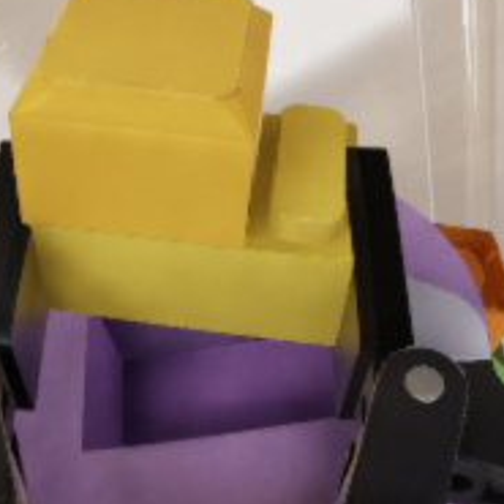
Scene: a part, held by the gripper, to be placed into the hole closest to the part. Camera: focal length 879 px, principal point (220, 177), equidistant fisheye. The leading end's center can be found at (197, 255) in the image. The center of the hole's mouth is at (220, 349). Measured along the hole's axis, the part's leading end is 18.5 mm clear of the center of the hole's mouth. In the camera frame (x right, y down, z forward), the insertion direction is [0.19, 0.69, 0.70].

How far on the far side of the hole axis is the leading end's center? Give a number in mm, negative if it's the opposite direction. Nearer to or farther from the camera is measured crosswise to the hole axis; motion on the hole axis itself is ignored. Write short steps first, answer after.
Leading end at (197, 255), hole at (220, 349)
Gap along the axis ≈ 18.5 mm
Pushed straight in, it lands at (219, 318)
Its miss has a component of 29.5 px further from the camera
Scale that way ≈ 4.47 px/mm
Offset = 29.5 / 4.47 = 6.6 mm
Final answer: 6.6

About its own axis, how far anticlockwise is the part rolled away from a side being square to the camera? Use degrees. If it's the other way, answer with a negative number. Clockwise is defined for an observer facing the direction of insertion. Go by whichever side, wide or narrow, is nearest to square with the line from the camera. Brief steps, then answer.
Across its leading end, its midline runs from (58, 236) to (339, 272)
Square to the camera, that would run from (55, 246) to (339, 262)
So it's rolled about 5° clockwise
Final answer: -5

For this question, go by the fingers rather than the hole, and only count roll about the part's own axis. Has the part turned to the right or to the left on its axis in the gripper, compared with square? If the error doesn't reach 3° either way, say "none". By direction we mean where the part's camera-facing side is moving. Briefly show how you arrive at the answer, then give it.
Across its leading end, its midline runs from (58, 236) to (339, 272)
Square in the fingers, that would run from (55, 248) to (339, 260)
So it's rolled about 6° to the left
Final answer: left

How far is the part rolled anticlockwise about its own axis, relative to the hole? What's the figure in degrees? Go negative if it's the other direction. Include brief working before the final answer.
Across its leading end, its midline runs from (58, 236) to (339, 272)
Matched to the hole, that would run from (54, 253) to (338, 254)
So it's rolled about 10° clockwise
Final answer: -10
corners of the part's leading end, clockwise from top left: (79, 175), (341, 207), (337, 347), (34, 307)
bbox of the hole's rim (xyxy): [81, 251, 376, 452]
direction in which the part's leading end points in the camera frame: [-0.06, 0.75, 0.66]
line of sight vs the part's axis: 43°
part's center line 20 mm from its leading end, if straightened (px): (169, 171)
